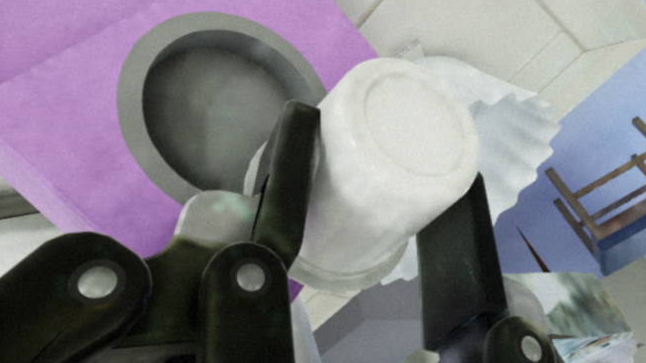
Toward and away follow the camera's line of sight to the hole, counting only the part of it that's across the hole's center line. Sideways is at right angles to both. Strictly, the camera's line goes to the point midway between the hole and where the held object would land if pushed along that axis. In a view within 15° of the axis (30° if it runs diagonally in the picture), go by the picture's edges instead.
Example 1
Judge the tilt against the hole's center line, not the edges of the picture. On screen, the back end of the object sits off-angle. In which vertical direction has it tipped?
Up
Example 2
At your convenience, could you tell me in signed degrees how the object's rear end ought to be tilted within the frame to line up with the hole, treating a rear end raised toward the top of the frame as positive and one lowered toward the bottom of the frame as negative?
-11°
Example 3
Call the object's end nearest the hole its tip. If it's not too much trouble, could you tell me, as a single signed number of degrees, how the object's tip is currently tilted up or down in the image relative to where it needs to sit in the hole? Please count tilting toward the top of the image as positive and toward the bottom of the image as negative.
-11°
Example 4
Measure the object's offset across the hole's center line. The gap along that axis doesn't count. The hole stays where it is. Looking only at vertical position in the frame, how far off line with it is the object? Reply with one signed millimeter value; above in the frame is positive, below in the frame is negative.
-34.8 mm
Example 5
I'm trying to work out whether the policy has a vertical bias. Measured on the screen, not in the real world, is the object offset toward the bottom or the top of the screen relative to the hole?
Bottom
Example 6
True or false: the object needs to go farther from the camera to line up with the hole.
False
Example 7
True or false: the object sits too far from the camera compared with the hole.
True
